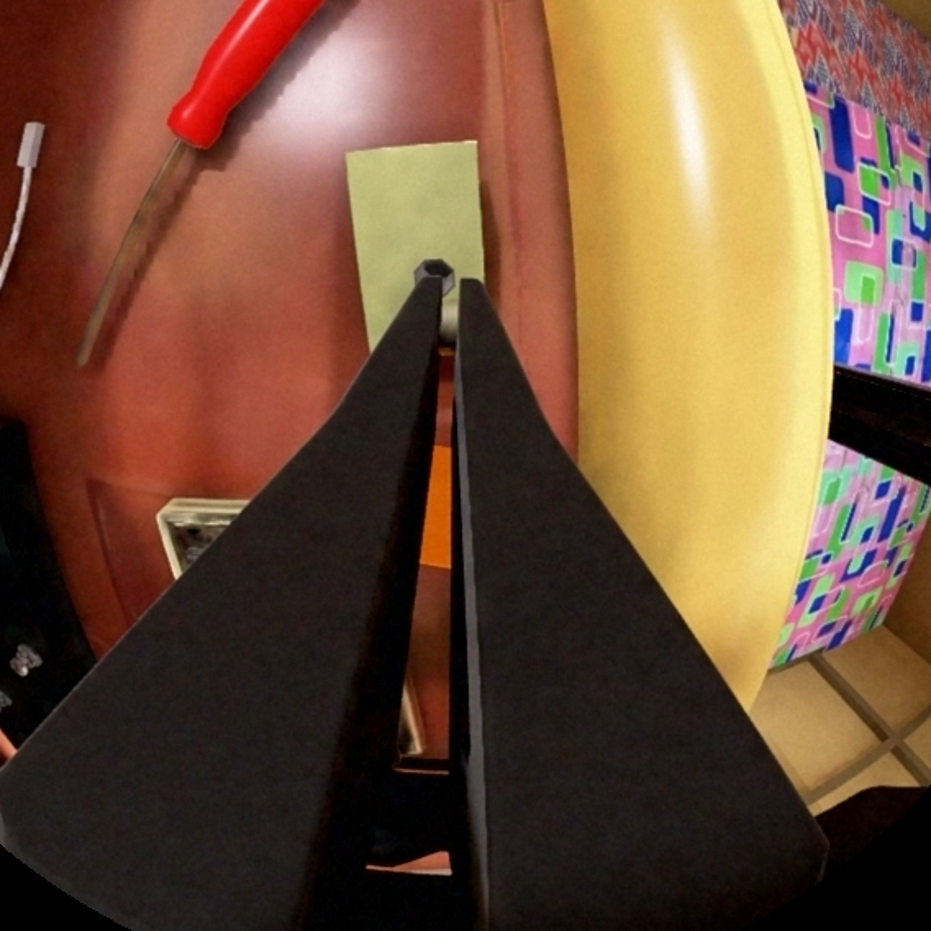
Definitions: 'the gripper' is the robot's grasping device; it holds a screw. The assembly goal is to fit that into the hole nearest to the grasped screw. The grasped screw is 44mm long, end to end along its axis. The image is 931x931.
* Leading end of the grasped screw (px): [451, 315]
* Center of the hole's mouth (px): [434, 278]
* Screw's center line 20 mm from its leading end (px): [450, 325]
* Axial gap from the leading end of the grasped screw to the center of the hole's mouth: 19.0 mm
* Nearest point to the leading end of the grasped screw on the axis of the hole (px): [426, 304]
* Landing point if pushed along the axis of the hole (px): [455, 288]
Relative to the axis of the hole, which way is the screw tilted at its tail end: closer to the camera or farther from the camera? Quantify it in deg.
17° closer
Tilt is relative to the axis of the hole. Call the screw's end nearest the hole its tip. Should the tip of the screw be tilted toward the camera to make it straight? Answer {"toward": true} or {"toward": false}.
{"toward": true}
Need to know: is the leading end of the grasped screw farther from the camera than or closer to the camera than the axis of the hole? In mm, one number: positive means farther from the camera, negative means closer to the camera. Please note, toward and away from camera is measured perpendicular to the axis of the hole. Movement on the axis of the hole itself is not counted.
1.3
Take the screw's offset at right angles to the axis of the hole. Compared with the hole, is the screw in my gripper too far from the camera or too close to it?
It's too far from the camera.
